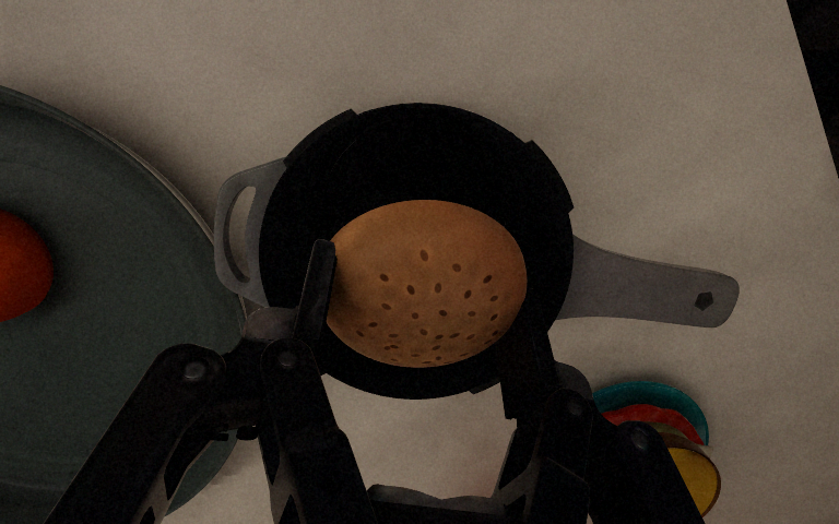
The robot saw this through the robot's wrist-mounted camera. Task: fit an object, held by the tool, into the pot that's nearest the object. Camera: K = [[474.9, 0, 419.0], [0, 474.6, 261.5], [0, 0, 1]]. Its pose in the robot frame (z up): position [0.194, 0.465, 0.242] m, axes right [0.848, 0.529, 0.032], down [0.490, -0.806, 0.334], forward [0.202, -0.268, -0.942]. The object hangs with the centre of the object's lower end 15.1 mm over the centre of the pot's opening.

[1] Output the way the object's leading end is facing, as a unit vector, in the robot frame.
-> [-0.18, 0.36, -0.92]

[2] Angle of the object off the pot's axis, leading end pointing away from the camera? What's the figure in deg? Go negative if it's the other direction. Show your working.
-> Leading end at [421, 280]
20 mm back along its center line: [420, 327]
If it were straight, that would be at [423, 305]
The difference has a component of 24.0 px away from the camera
At about 3.04 px/mm, that's 24.0 / 3.04 = 7.9 mm
Its back end leans asin(7.9 / 20) = 23° that way, so its leading end points toward the camera
Final answer: -23

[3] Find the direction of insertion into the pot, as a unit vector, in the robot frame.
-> [0.00, 0.00, -1.00]

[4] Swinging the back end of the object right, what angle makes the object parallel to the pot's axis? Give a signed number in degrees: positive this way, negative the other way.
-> +4

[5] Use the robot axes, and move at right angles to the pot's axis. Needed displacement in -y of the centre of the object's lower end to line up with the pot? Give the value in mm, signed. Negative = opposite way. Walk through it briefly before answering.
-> Move right ≈ -0.8 mm, along [0.80, 0.60, 0.00]
Move away from the camera ≈ 0.9 mm, along [0.60, -0.80, 0.00]
y: -0.8 × 0.6 + 0.9 × -0.8 = -1.2 mm
Final answer: +1.2

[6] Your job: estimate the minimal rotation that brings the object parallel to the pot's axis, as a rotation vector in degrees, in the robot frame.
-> [-21, -10, 0]

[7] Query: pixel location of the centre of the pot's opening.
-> [417, 267]

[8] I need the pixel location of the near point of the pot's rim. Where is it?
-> [403, 107]

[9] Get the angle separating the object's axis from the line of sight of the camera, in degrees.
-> 45°

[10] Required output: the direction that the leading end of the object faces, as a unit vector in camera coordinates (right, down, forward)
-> [0.01, -0.68, 0.73]

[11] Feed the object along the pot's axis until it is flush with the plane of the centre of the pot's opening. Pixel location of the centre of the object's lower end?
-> [419, 265]
